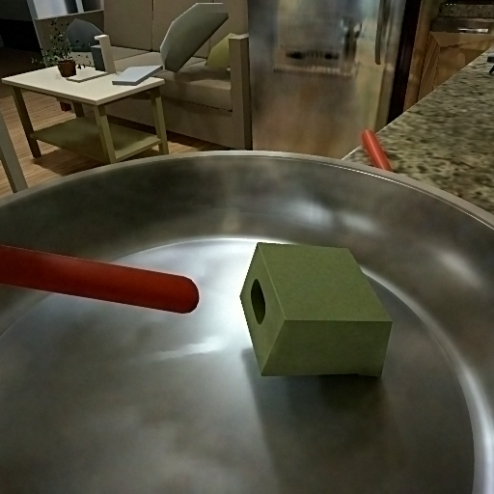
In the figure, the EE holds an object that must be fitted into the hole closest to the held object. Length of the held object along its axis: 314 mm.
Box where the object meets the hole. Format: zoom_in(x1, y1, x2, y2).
zoom_in(40, 150, 310, 420)
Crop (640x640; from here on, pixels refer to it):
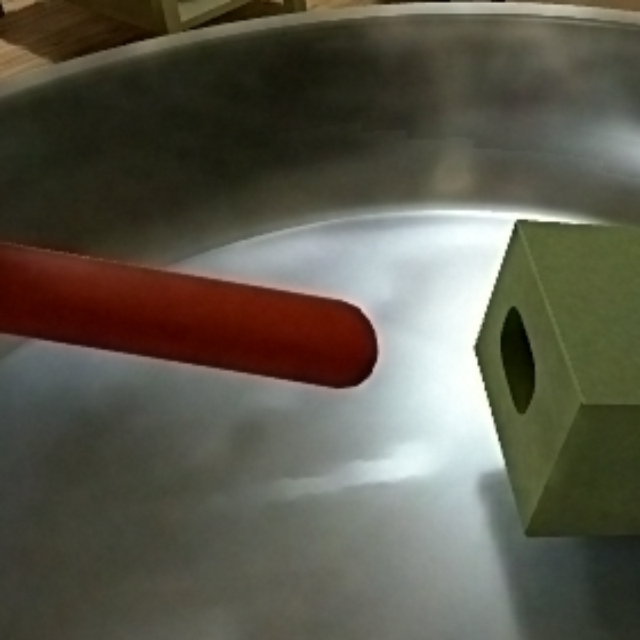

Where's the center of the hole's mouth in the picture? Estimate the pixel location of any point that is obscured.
(517, 359)

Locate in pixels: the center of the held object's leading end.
(373, 348)

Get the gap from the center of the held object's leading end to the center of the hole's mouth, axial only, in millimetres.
28.3

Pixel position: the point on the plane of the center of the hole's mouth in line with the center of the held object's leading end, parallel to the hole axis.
(530, 353)

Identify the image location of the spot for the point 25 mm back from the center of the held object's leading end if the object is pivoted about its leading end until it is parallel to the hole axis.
(220, 344)

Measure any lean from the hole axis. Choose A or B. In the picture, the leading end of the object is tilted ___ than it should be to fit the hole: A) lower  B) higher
A

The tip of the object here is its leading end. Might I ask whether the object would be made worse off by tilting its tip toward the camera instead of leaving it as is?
No

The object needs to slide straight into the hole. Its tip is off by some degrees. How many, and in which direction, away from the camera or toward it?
6.5 degrees, away from the camera.

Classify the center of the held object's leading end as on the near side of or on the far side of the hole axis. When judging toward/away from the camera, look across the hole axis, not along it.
near side

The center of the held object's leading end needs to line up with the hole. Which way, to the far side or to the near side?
far side
